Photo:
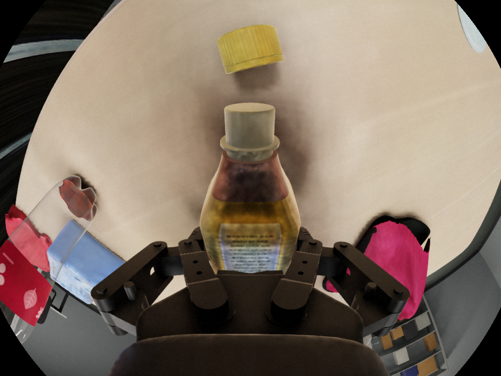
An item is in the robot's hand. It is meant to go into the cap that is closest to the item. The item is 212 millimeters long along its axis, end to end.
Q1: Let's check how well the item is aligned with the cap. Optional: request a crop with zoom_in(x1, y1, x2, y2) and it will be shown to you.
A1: zoom_in(140, 40, 360, 260)
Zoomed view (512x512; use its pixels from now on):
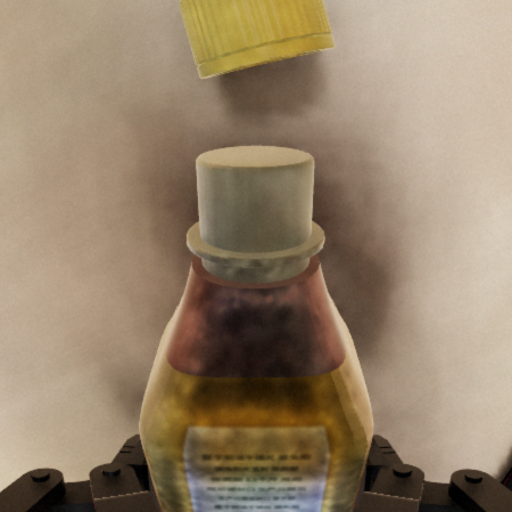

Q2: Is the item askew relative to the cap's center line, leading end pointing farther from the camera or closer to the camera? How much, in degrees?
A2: 1 deg closer

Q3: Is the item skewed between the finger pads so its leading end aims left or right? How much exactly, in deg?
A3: 0 deg

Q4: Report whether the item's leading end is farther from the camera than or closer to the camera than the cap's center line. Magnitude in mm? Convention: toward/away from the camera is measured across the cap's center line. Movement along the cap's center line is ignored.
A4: Hard to tell from this view: somewhere between 28.0 mm closer and 4.0 mm closer. I'd look again from closer, or from another side.

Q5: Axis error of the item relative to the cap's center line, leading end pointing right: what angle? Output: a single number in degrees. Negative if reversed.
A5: 14

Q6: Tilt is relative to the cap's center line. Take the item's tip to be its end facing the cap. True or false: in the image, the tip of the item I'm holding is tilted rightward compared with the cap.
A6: True

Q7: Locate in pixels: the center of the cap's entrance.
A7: x=267, y=61

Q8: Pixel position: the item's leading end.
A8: x=255, y=155

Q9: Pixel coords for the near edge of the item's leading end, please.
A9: x=255, y=167

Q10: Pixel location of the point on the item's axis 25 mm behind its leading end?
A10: x=255, y=258

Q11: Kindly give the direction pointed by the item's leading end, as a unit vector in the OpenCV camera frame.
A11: [0.00, -0.81, -0.58]

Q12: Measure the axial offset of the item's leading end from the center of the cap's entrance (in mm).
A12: 19.4

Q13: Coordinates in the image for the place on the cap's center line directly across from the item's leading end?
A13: x=288, y=141

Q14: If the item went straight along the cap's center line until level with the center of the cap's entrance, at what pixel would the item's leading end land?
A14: x=231, y=70

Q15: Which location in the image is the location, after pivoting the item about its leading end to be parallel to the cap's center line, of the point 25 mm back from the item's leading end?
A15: x=281, y=256
